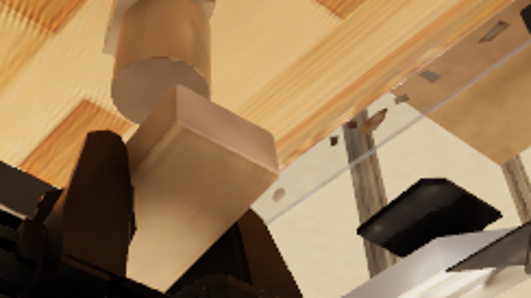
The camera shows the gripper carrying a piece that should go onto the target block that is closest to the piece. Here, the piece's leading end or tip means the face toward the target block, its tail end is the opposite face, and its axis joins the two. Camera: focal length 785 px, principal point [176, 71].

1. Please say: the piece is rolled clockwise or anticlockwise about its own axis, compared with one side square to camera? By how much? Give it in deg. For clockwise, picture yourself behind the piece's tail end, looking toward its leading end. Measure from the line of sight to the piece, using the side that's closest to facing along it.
31° clockwise
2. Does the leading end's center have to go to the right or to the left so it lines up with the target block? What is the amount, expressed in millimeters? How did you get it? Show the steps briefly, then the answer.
Leading end at [156, 186], target block at [160, 95]
Gap along the axis ≈ 36.5 mm
Pushed straight on, it lands at [161, 86]
Its miss has a component of 0.1 px to the right
Scale that way ≈ 3.48 px/mm
Offset = 0.1 / 3.48 = 0.0 mm
So: 0.0 mm
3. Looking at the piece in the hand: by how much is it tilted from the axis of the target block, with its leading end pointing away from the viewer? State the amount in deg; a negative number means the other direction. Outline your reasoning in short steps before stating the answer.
Leading end at [156, 186]
10 mm back along its center line: [155, 215]
If it were straight, that would be at [154, 218]
The difference has a component of 3.0 px toward the viewer
At about 2.53 px/mm, that's 3.0 / 2.53 = 1.2 mm
Its tail end leans asin(1.2 / 10) = 7° that way, so its leading end points away from the viewer
So: +7
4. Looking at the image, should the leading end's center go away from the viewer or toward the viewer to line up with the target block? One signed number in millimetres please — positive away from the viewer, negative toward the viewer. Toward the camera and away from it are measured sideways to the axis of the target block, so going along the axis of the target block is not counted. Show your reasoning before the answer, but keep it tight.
Leading end at [156, 186], target block at [160, 95]
Gap along the axis ≈ 36.5 mm
Pushed straight on, it lands at [161, 86]
Its miss has a component of 9.4 px toward the viewer
Scale that way ≈ 2.5 px/mm
Offset = 9.4 / 2.5 = 3.8 mm
So: +3.8
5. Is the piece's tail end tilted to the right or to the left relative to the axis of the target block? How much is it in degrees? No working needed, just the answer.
1° right
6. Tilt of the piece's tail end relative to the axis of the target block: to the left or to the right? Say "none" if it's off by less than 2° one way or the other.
none
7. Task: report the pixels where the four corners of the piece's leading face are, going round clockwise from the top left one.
[175, 78], [276, 132], [140, 274], [47, 234]
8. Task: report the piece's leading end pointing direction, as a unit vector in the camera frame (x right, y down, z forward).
[0.00, -0.58, 0.81]
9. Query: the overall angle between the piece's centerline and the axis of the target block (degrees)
7
